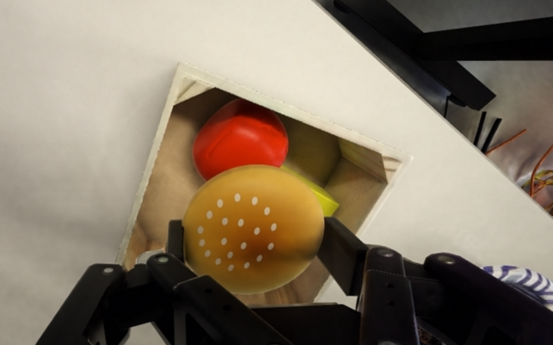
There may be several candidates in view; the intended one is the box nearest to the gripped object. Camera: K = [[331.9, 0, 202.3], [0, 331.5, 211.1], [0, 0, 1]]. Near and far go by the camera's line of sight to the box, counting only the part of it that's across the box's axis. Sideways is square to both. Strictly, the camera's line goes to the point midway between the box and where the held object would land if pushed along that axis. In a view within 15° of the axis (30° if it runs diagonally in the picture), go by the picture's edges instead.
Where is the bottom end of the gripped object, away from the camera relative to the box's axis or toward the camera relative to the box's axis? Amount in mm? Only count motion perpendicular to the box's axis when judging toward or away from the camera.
Toward, 10 mm
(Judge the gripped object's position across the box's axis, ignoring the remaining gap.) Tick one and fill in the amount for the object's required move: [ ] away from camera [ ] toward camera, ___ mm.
Away from camera, 10 mm
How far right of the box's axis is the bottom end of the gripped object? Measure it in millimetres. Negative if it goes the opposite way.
-1
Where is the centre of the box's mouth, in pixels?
(249, 225)
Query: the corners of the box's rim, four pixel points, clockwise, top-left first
(183, 73), (403, 162), (295, 329), (115, 280)
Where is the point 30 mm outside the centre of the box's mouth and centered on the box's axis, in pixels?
(260, 254)
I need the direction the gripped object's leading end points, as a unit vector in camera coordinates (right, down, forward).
[-0.05, -0.45, 0.89]
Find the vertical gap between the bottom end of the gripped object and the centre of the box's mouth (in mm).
22 mm
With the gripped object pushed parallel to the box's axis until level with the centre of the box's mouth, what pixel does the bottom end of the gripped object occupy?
(243, 210)
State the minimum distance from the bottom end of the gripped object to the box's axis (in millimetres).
10 mm
